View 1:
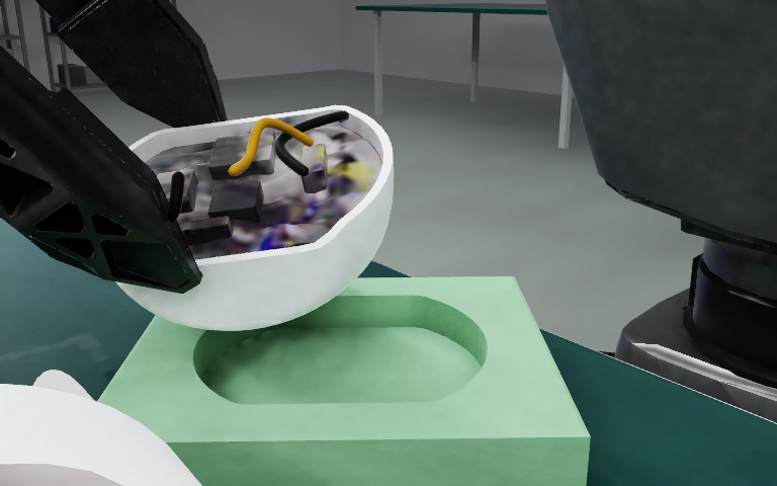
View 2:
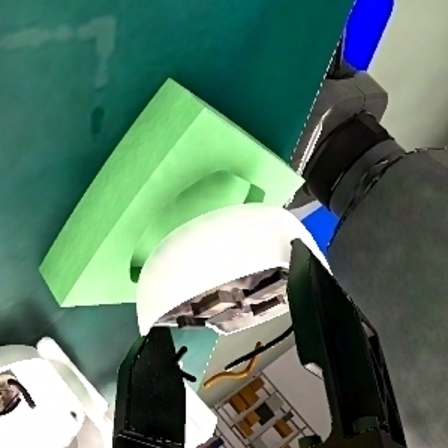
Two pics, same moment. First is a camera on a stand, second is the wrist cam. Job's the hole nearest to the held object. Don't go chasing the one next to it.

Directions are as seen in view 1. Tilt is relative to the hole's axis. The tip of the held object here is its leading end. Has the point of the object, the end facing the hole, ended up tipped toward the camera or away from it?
Away from it
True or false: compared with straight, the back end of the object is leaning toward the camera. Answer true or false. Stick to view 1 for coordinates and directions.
true
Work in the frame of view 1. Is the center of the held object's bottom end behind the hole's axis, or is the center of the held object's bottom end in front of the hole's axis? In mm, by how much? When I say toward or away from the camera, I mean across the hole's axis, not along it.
13 mm behind
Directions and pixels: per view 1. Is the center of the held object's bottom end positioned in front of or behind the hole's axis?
behind
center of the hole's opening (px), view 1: [341, 341]
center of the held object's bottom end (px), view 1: [262, 257]
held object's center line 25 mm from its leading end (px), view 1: [241, 184]
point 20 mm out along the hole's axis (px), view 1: [339, 274]
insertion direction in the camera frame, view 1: [0.01, 0.95, 0.32]
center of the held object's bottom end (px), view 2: [221, 243]
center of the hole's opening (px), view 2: [201, 233]
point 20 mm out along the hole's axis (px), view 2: [227, 262]
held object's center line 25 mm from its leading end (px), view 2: [241, 299]
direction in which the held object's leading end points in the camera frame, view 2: [-0.33, -0.90, 0.30]
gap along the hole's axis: 21 mm
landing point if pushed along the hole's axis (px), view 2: [190, 209]
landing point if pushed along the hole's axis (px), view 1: [266, 326]
